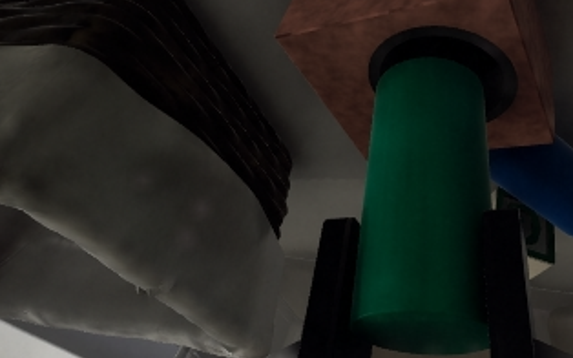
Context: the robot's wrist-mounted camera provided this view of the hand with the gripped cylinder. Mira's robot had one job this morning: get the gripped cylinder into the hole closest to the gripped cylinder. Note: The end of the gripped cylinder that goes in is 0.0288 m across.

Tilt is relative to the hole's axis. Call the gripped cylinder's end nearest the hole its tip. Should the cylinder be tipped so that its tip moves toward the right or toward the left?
Its tip should move toward the right.

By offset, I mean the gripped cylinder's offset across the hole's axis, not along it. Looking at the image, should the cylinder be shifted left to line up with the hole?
No

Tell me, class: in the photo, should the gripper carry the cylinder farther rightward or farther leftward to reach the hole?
It should carry it farther rightward.

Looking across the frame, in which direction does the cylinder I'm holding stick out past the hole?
To the left.
